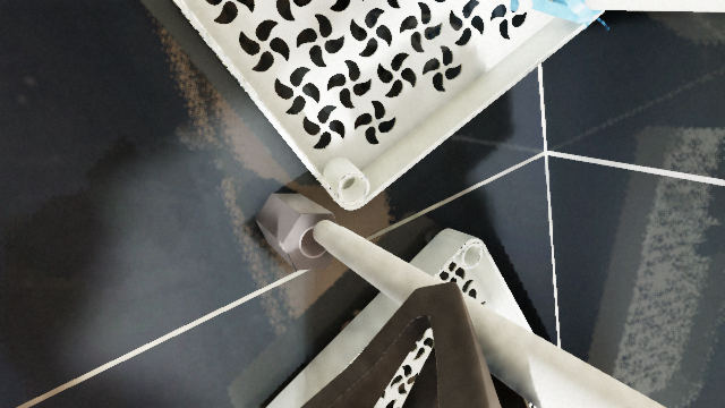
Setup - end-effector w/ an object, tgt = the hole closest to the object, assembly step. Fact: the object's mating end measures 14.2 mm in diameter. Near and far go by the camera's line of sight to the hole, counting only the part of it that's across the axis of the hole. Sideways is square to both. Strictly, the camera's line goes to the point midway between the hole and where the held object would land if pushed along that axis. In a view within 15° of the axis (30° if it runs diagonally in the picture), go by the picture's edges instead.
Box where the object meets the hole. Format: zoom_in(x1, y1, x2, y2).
zoom_in(250, 170, 370, 290)
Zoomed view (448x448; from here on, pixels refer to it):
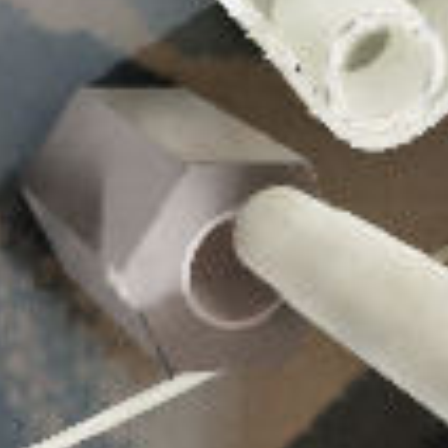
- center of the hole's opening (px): x=241, y=268
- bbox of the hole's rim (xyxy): [188, 215, 292, 321]
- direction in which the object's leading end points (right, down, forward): [-0.45, -0.19, 0.87]
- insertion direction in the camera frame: [-0.49, -0.24, 0.84]
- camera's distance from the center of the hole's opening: 23.5 cm
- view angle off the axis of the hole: 31 degrees
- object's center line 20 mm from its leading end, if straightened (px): x=339, y=274
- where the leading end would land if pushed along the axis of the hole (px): x=272, y=227
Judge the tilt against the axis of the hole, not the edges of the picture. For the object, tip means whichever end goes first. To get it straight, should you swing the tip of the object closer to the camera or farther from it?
closer
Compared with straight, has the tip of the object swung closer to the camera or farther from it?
farther
